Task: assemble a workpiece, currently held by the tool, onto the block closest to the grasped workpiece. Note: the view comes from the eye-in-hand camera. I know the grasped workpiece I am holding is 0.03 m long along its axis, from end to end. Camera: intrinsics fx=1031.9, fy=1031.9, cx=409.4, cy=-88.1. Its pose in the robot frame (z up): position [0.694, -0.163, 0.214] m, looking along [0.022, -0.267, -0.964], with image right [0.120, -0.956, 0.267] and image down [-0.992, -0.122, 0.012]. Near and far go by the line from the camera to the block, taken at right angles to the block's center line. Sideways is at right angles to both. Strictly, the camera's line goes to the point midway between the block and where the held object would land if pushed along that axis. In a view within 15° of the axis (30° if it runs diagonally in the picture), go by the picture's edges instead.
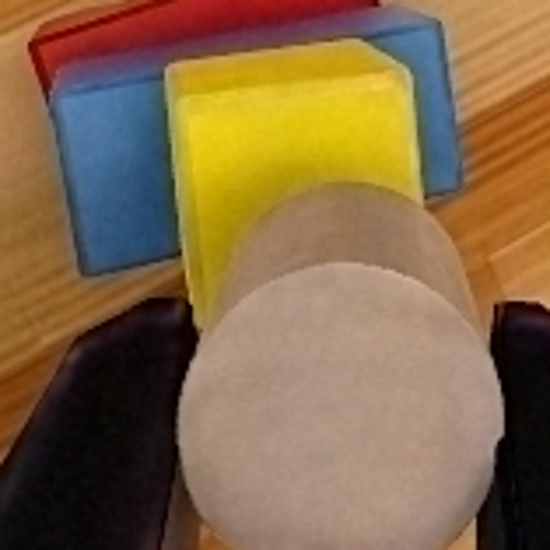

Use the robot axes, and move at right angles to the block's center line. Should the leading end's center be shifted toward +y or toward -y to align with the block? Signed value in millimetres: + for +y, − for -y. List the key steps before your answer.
Move to the right ≈ 2.3 mm, along [0.59, -0.81, 0.00]
Move away from the viewer ≈ -9.3 mm, along [-0.81, -0.59, 0.00]
y: 2.3 × -0.81 + -9.3 × -0.59 = 3.6 mm
So: 3.6

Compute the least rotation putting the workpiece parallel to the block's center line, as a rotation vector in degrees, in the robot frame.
[13, 0, 0]

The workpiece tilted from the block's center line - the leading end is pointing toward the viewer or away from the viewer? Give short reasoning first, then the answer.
Leading end at (345,302)
20 mm back along its center line: (343,378)
If it were straight, that would be at (388,380)
The difference has a component of 25.4 px toward the viewer
At about 9.81 px/mm, that's 25.4 / 9.81 = 2.6 mm
Its rear end leans asin(2.6 / 20) = 7° that way, so its leading end points away from the viewer
So: away

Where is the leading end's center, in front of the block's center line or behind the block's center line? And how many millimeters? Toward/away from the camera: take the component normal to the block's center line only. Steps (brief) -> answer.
Leading end at (345,302), block at (307,198)
Gap along the axis ≈ 10.6 mm
Pushed straight on, it lands at (327,270)
Its miss has a component of 71.8 px away from the viewer
Scale that way ≈ 7.72 px/mm
Offset = 71.8 / 7.72 = 9.3 mm
So: 9.3 mm behind

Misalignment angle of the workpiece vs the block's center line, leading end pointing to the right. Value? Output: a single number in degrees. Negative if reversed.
10

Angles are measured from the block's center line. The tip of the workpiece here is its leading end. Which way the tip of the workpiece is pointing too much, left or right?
It points too much to the right.

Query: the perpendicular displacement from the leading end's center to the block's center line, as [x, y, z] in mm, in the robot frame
[8.9, 3.6, 0.0]

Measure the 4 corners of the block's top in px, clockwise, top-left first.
(172,101), (414,67), (433,288), (195,336)

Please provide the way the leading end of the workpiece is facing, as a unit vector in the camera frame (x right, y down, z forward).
[-0.05, 0.02, 1.00]

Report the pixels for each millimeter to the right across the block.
8.3

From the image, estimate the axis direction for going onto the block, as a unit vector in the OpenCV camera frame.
[-0.27, -0.01, 0.96]
